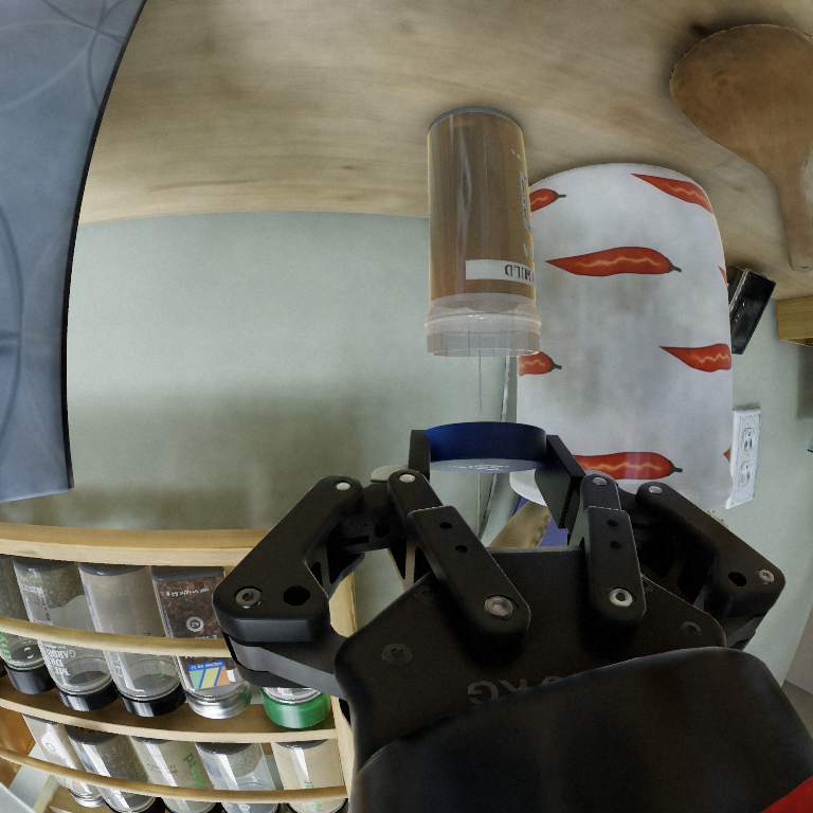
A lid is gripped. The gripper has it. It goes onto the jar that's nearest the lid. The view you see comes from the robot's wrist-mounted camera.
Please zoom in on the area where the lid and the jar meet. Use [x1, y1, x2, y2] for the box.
[390, 250, 610, 470]
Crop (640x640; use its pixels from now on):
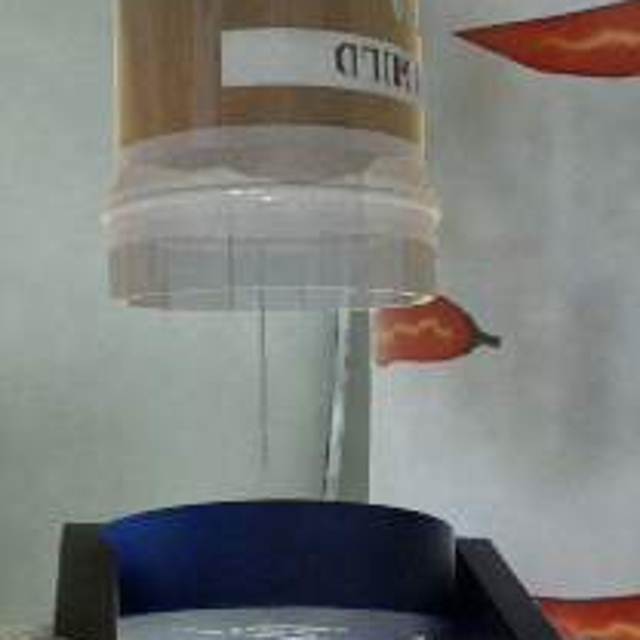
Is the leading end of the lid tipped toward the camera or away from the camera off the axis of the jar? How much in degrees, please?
Away, 18 degrees
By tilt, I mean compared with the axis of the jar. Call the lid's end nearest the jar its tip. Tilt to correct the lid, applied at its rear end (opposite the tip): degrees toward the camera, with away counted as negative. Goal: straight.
-18°
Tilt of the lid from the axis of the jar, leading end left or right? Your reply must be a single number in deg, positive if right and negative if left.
-1
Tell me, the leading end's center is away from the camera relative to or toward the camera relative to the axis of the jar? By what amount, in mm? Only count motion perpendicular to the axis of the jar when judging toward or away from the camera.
Unclear from this view: probably between 9.0 mm toward and 14.0 mm away. A closer look or another angle would help.
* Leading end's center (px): (274, 538)
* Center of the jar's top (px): (271, 301)
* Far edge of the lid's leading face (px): (274, 569)
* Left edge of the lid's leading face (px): (93, 540)
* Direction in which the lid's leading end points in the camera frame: [0.03, -0.97, 0.26]
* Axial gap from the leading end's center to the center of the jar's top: 32.6 mm
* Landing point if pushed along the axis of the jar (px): (272, 302)
